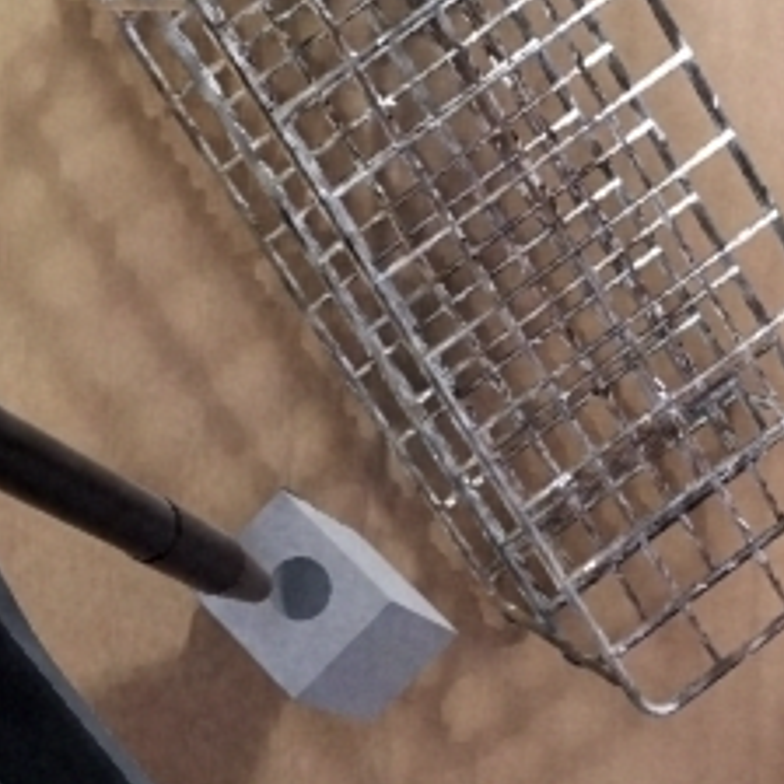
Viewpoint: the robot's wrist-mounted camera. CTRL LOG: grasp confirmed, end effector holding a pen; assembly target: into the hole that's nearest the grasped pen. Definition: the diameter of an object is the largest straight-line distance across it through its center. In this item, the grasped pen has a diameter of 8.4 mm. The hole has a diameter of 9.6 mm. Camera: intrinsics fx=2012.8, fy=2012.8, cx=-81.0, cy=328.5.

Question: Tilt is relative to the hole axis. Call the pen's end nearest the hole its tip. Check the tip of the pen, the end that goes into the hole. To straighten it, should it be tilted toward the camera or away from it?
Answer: Away from it

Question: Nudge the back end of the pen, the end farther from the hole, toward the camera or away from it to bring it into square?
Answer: Toward the camera

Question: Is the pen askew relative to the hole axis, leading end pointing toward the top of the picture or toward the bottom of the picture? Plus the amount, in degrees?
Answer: Down, 2°

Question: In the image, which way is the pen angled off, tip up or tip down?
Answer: Tip down

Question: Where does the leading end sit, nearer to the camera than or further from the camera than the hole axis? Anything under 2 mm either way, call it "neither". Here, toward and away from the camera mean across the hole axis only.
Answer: Nearer

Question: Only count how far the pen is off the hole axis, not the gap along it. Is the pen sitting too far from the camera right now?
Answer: No
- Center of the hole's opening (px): [299, 588]
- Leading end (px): [266, 591]
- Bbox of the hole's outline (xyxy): [267, 556, 331, 621]
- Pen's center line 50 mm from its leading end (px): [119, 510]
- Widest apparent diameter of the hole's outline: 65 px
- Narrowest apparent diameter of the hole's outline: 64 px
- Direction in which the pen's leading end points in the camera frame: [0.48, 0.29, 0.83]
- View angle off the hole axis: 18°
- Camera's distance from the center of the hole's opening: 30.4 cm
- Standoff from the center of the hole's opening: 27.5 mm
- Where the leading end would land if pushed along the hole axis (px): [323, 615]
